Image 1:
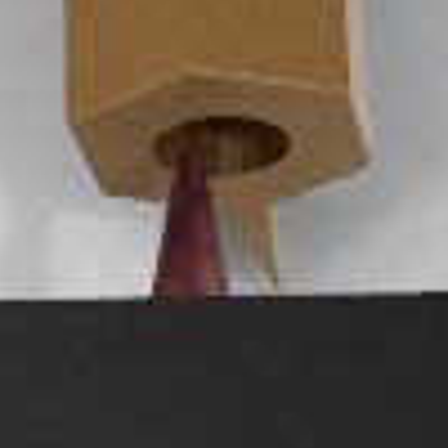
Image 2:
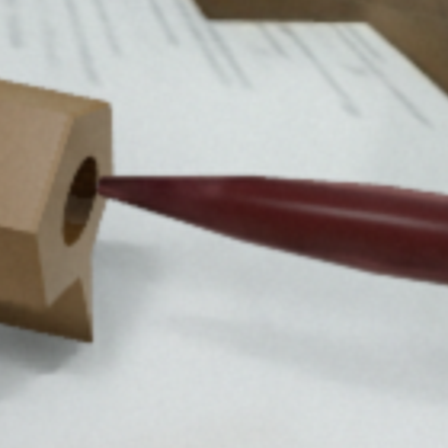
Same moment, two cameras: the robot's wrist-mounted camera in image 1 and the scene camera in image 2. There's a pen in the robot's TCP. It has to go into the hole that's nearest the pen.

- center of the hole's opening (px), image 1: [221, 147]
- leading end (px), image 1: [189, 151]
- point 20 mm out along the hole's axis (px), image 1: [229, 395]
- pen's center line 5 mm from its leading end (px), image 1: [189, 210]
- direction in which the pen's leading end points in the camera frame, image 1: [0.02, -0.86, 0.51]
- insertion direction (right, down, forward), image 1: [0.00, -0.90, 0.44]
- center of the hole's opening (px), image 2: [81, 200]
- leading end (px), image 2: [95, 185]
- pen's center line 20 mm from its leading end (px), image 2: [281, 213]
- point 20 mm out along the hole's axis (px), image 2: [255, 238]
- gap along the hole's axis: 2.5 mm
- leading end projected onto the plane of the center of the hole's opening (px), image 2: [72, 180]
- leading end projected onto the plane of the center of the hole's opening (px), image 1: [188, 121]

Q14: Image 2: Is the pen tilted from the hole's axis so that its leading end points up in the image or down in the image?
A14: down

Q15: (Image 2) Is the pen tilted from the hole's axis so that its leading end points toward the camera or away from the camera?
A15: away

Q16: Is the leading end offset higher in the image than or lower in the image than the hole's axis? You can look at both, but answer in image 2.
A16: higher

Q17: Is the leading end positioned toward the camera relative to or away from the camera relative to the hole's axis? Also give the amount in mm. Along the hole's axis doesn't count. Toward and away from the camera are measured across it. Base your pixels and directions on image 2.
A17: 4.6 mm toward

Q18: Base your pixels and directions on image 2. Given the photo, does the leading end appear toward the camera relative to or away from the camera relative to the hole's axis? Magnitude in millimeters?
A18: 4.6 mm toward

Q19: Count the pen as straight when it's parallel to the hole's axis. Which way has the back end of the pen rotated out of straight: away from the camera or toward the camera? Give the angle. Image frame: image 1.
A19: Toward the camera, 5°

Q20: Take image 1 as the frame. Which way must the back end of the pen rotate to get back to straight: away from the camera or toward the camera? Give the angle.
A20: Away from the camera, 5°

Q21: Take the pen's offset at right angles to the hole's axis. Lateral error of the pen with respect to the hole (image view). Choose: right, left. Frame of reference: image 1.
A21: Left
